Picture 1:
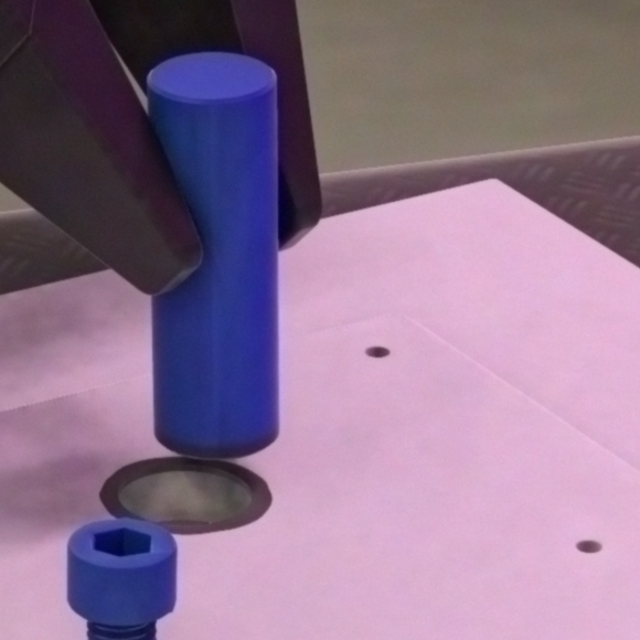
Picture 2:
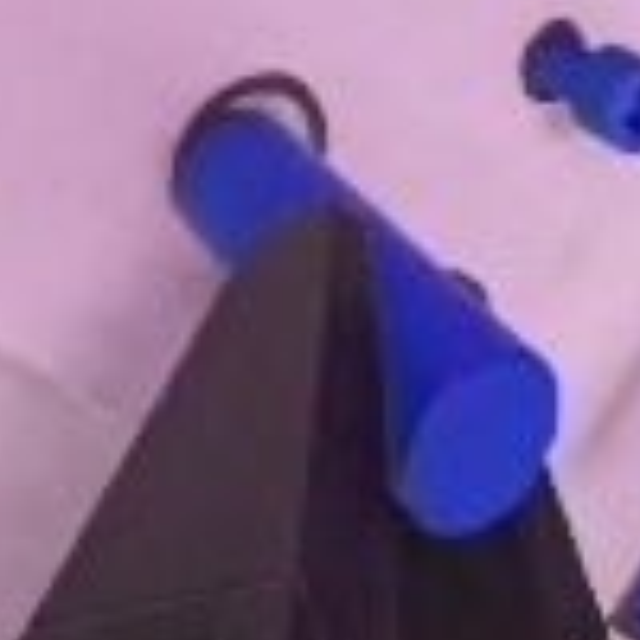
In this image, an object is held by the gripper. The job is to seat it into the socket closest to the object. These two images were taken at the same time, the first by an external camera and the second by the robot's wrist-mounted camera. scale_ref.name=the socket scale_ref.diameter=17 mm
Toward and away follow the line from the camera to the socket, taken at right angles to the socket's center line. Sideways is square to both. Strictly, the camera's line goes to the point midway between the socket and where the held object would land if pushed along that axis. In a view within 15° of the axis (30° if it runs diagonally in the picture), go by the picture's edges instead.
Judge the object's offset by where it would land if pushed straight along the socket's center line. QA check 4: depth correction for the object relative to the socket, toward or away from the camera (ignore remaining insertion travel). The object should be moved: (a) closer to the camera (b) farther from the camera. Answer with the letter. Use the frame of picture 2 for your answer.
b
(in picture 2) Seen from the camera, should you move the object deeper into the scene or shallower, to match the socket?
Deeper
